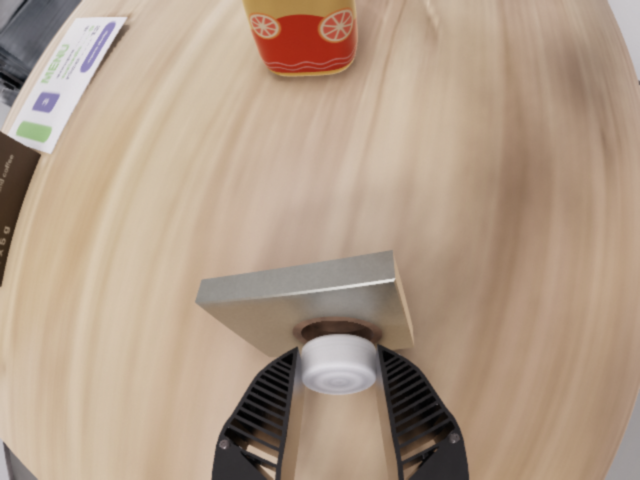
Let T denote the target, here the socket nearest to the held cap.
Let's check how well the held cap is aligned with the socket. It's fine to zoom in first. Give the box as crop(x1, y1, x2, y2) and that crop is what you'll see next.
crop(260, 260, 420, 420)
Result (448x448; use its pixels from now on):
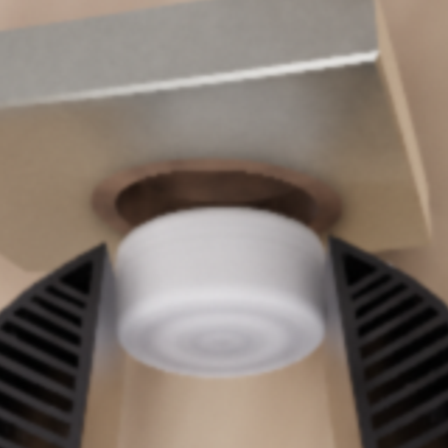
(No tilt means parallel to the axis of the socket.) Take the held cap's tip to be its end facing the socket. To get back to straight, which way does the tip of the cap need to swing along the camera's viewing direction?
Toward the camera
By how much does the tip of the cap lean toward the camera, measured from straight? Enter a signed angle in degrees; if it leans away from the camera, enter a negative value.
-11°
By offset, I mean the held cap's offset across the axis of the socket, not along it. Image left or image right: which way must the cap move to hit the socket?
Image left
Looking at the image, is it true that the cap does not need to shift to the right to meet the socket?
Yes
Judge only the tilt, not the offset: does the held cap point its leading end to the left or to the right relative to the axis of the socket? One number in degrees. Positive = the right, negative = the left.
-3
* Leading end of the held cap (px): [220, 261]
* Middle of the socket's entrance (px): [216, 211]
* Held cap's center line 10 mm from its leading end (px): [221, 320]
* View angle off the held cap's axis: 60 deg
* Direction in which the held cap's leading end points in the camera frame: [0.02, -0.64, 0.77]
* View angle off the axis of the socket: 68 deg
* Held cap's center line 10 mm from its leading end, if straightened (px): [217, 324]
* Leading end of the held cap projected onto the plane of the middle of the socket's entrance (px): [222, 205]
